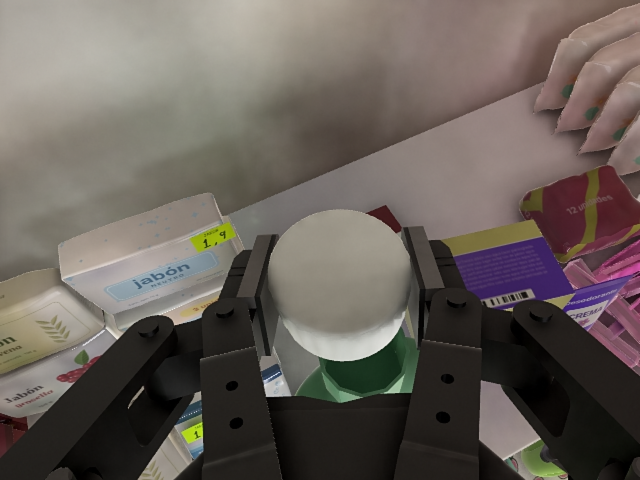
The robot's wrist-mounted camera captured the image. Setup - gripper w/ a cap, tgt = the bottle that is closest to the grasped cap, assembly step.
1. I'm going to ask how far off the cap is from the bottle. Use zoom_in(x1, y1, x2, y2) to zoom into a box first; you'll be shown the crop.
zoom_in(240, 240, 470, 470)
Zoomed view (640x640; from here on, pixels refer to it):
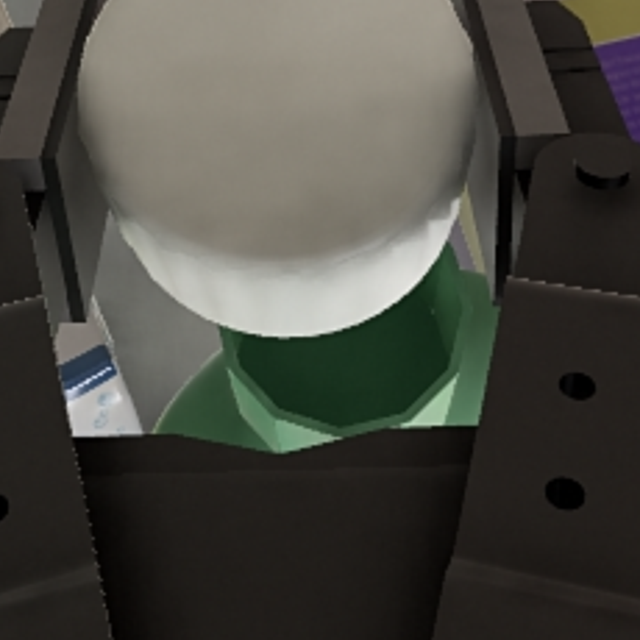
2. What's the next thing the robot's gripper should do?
Tilt the cap's tail end 7° to the far side, pivoting on its lower end. Shift the cap 0.65 cm right and 0.69 cm to the near side. Then slide it straight on.
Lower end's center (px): [286, 173]
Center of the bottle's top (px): [341, 306]
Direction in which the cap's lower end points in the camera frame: [0.08, 0.41, 0.91]
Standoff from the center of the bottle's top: 3.32 cm
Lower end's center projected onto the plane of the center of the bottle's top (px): [295, 263]
